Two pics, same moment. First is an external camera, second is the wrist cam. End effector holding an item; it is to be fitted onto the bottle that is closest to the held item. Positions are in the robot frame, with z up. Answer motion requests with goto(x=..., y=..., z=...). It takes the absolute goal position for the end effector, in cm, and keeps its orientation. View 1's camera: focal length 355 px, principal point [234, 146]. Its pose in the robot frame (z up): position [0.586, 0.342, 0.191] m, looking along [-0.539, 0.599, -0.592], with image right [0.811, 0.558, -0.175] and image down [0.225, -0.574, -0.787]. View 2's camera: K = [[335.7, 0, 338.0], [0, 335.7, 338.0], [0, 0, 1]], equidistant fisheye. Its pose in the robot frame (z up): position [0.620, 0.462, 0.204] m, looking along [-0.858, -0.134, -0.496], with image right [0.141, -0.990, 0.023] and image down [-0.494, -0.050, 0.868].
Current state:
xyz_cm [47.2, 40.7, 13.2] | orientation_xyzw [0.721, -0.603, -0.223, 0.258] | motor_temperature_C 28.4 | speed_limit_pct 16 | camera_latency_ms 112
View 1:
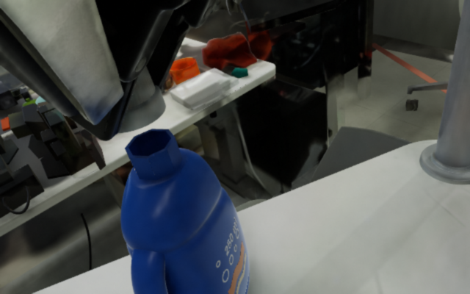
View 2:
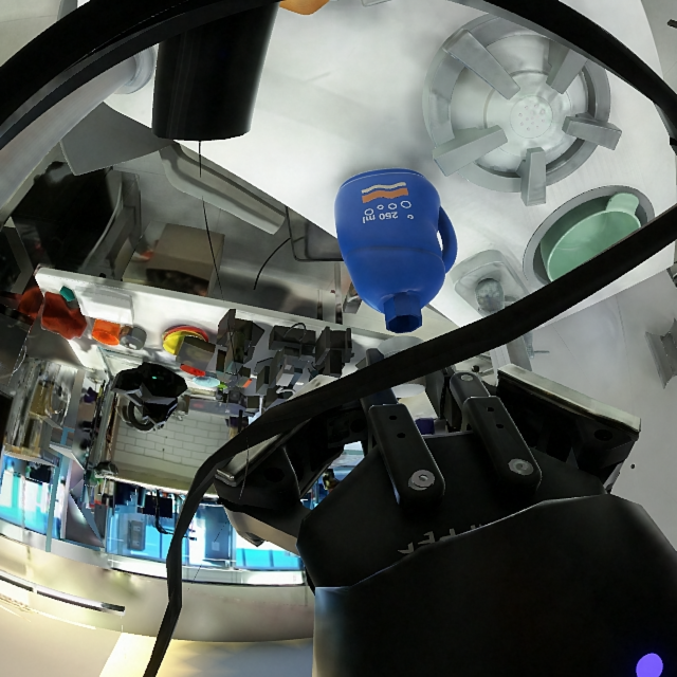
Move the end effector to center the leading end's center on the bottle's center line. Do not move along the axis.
goto(x=47.7, y=40.6, z=13.2)
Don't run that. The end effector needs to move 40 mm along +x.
goto(x=51.2, y=40.7, z=13.2)
